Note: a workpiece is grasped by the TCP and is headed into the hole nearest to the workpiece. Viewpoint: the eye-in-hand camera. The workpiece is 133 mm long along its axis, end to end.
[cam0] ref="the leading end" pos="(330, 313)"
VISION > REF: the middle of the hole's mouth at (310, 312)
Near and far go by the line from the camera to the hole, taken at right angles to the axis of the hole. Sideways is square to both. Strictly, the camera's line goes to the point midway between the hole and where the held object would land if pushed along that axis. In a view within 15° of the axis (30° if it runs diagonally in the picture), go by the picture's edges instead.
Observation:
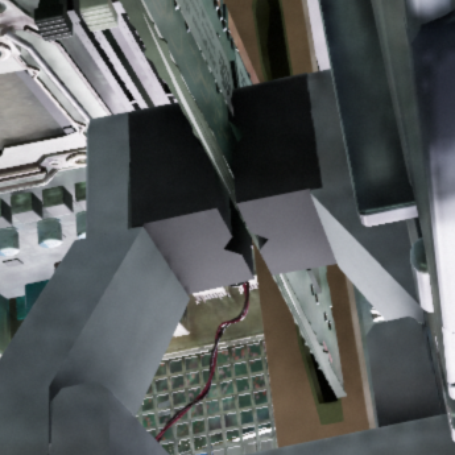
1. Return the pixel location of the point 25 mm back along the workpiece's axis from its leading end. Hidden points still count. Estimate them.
(303, 255)

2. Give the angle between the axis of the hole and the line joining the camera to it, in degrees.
16

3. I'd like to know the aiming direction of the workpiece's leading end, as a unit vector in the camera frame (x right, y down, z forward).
[0.13, 0.53, 0.84]

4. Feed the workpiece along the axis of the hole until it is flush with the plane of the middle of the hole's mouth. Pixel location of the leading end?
(332, 320)

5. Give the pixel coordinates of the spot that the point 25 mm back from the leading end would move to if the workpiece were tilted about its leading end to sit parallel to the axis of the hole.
(311, 273)

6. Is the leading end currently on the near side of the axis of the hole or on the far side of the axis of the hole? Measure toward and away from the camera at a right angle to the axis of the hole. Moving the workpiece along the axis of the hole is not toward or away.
near side

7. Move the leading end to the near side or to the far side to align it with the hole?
far side

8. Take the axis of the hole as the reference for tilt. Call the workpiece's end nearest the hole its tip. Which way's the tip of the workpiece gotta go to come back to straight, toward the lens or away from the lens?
Away

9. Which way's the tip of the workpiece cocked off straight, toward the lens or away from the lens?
Toward

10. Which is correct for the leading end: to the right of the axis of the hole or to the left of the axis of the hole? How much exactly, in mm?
2.9 mm right

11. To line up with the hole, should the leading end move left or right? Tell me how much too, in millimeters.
2.9 mm left
